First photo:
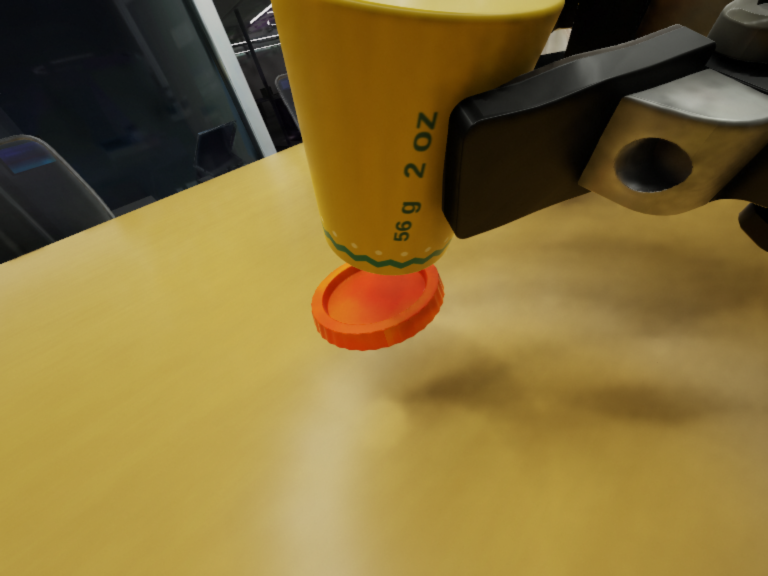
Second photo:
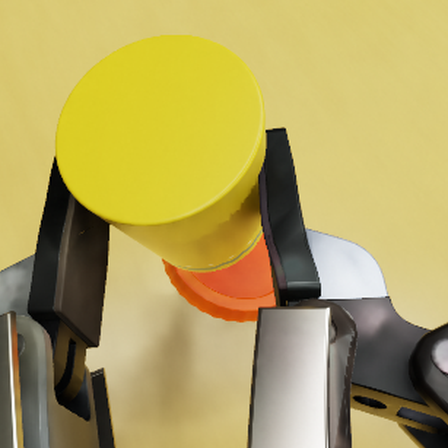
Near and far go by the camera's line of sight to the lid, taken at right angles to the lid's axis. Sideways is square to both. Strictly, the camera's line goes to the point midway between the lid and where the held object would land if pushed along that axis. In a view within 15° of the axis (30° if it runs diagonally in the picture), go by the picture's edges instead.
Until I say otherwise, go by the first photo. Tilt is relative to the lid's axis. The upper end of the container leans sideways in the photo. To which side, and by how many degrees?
Right, 14°

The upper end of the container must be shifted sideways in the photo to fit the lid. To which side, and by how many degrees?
Left, 14°

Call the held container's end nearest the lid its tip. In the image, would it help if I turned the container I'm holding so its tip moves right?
Yes

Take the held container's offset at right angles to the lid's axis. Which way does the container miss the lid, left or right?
right

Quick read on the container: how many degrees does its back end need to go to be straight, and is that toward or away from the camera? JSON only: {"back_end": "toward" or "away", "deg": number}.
{"back_end": "away", "deg": 20}

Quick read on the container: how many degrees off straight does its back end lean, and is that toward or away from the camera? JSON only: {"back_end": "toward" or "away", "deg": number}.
{"back_end": "toward", "deg": 20}

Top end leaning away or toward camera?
toward

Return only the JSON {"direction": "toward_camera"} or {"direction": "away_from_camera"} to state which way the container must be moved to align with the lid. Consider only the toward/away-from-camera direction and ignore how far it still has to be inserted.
{"direction": "away_from_camera"}

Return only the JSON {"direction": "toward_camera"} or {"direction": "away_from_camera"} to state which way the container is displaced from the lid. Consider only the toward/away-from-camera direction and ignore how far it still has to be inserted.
{"direction": "toward_camera"}
